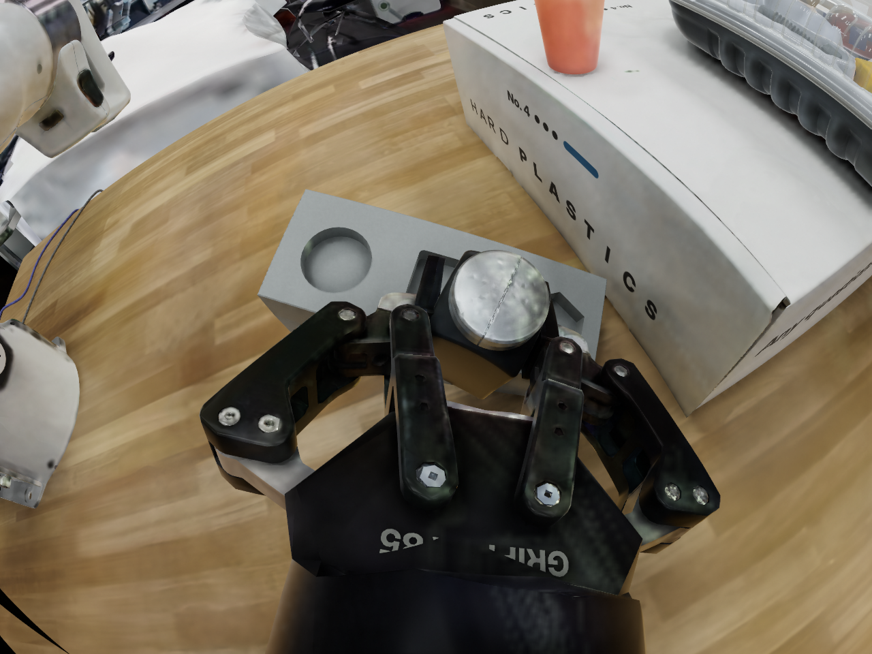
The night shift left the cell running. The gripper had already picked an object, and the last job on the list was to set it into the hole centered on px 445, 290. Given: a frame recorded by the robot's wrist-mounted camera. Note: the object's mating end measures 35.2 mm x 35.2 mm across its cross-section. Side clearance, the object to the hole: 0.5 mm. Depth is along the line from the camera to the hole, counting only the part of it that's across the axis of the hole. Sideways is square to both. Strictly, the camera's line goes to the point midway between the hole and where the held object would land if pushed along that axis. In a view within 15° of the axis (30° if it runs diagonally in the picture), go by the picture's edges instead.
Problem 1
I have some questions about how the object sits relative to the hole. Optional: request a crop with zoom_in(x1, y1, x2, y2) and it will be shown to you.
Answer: zoom_in(360, 160, 700, 500)
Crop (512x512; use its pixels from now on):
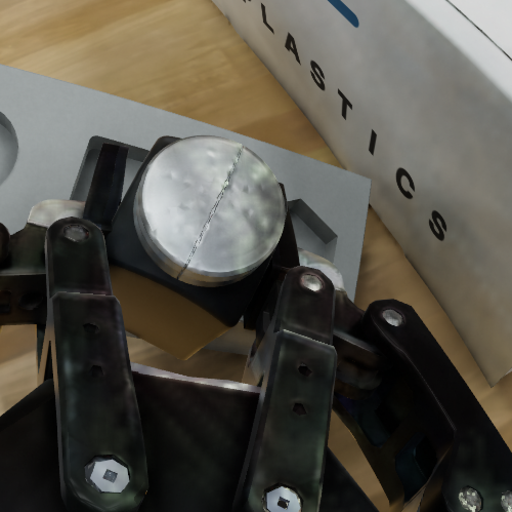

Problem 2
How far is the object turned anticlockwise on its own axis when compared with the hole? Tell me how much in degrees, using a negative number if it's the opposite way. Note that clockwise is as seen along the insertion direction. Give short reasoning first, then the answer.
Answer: Across its leading end, its midline runs from [105, 257] to [210, 311]
Matched to the hole, that would run from [101, 267] to [214, 300]
So it's rolled about 11° clockwise
=> -11

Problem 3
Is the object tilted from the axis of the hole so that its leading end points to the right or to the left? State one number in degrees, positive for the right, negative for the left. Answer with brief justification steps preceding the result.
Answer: Leading end at [158, 284]
50 mm back along its center line: [192, 230]
If it were straight, that would be at [194, 234]
The difference has a component of 2.8 px to the left
At about 4.45 px/mm, that's 2.8 / 4.45 = 0.6 mm
Its tail end leans asin(0.6 / 50) = 1° that way, so its leading end points to the right
=> +1

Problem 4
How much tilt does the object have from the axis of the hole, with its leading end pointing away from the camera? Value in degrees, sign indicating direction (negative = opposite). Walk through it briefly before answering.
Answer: If it were straight, the object would be seen about 16° from end-on
It's seen about 17° from end-on
Its tail end leans 17 - 16 = 1° further from the camera, so its leading end points nearer to the camera
=> -1

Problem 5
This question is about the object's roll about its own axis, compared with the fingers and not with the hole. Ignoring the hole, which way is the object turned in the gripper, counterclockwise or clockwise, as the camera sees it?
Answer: It's turned clockwise in the gripper.

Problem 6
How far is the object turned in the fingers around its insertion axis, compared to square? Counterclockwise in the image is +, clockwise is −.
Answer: -16°

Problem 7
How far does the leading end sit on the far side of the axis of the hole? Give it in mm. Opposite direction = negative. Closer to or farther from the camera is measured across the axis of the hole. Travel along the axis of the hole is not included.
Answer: -24.9

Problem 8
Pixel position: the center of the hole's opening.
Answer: [128, 196]

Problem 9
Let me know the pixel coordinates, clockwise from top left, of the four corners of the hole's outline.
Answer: [91, 133], [194, 164], [168, 264], [58, 231]

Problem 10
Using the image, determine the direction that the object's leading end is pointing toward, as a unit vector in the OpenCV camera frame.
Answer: [-0.09, 0.29, 0.95]

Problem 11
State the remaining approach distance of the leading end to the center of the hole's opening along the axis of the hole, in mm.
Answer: 9.0 mm

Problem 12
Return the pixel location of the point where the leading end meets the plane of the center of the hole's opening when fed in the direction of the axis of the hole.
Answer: [153, 290]
